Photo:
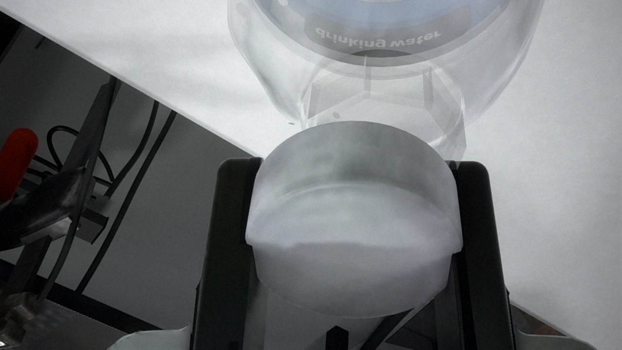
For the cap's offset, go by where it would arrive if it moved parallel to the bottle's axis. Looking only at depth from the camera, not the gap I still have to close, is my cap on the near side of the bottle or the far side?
It's on the far side.
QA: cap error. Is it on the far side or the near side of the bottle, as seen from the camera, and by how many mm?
Far side, 5.6 mm
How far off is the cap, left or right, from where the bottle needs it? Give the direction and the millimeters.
3.7 mm left
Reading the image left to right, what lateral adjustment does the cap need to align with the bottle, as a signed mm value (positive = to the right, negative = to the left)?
+3.7 mm
